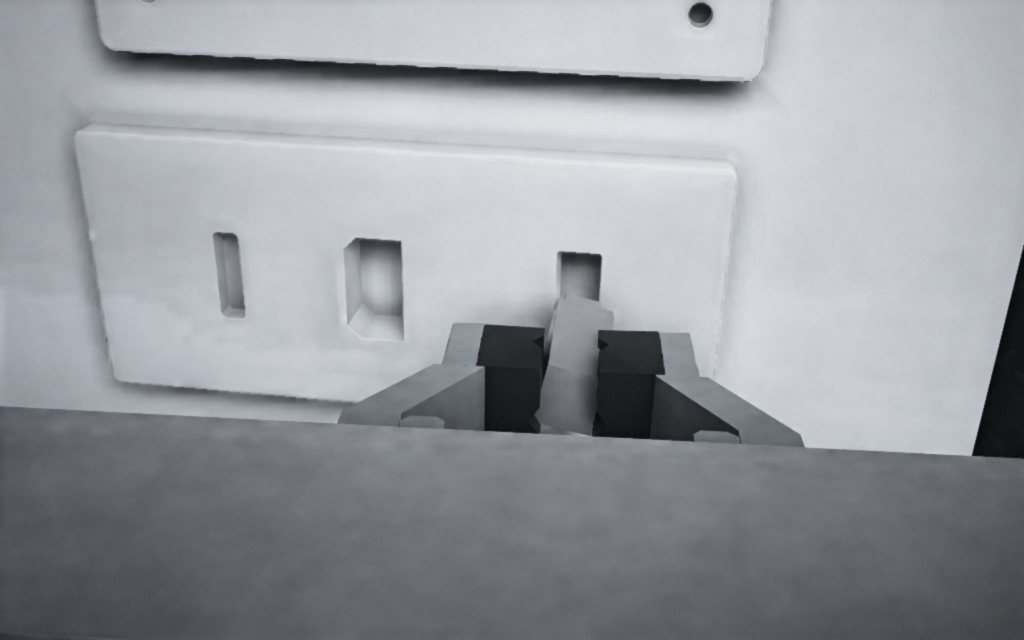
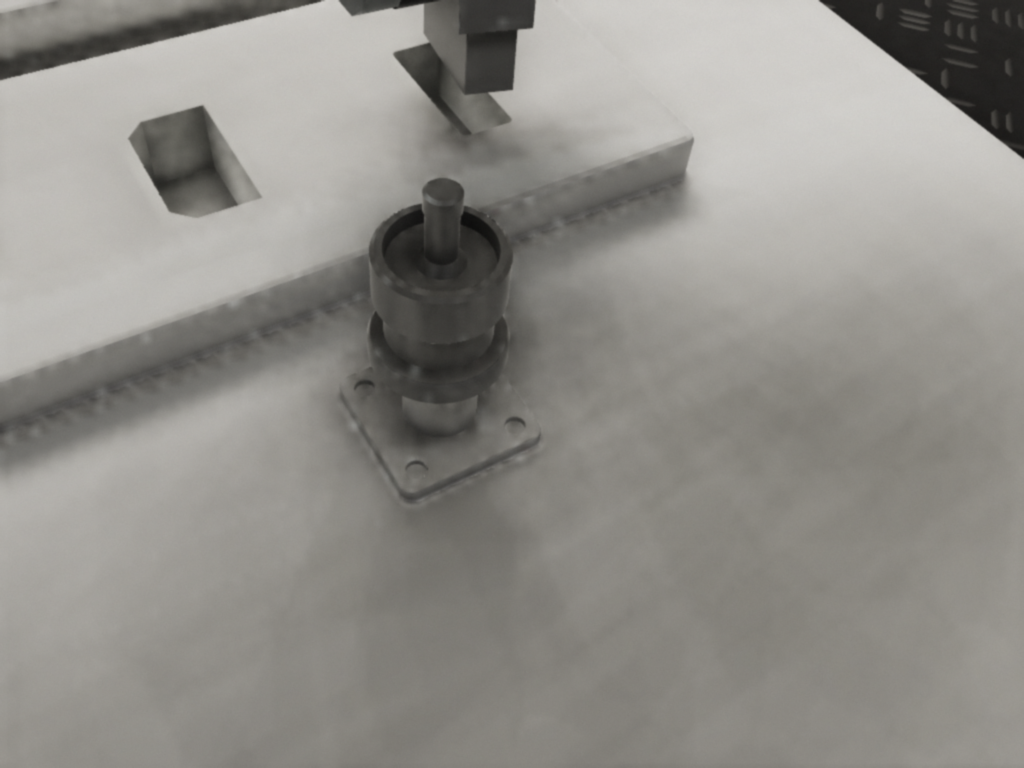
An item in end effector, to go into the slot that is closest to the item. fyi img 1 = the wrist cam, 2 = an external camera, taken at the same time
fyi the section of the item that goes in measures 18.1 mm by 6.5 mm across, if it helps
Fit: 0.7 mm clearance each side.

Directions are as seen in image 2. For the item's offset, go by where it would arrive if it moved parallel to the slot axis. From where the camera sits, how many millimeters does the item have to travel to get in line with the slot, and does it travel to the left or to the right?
1.9 mm, to the left
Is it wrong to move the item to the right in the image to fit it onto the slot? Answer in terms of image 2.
Yes
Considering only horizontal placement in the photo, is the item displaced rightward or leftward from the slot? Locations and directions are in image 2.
It's displaced rightward.
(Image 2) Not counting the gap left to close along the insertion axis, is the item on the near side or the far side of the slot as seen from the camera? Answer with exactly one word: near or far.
near
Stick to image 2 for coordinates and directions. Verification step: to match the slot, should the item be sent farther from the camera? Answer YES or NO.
YES
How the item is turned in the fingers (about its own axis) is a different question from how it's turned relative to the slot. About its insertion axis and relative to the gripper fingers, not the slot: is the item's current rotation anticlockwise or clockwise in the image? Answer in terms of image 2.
clockwise
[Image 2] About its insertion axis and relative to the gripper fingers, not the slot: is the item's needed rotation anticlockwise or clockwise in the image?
anticlockwise
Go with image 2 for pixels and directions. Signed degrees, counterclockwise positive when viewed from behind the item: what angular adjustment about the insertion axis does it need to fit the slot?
+11.7
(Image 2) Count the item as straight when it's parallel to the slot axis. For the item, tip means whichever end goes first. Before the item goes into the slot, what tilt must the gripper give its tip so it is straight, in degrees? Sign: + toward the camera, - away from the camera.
-9.1°
